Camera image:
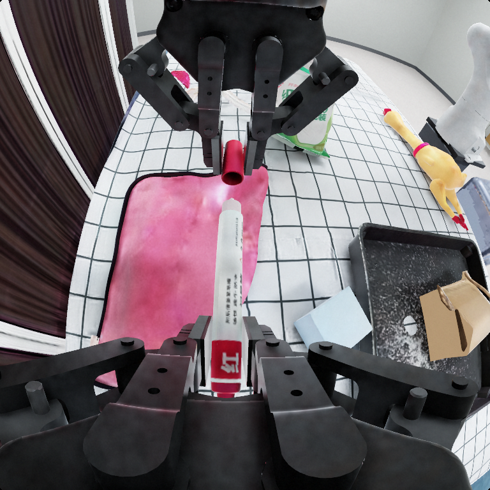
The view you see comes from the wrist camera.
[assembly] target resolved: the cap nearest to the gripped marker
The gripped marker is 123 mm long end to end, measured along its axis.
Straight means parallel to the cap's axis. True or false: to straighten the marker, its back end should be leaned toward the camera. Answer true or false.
false
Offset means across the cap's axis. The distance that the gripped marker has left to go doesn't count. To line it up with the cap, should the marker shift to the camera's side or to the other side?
the camera's side
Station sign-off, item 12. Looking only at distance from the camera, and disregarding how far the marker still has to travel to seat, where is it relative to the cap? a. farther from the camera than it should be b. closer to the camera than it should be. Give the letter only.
a
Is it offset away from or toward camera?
Away
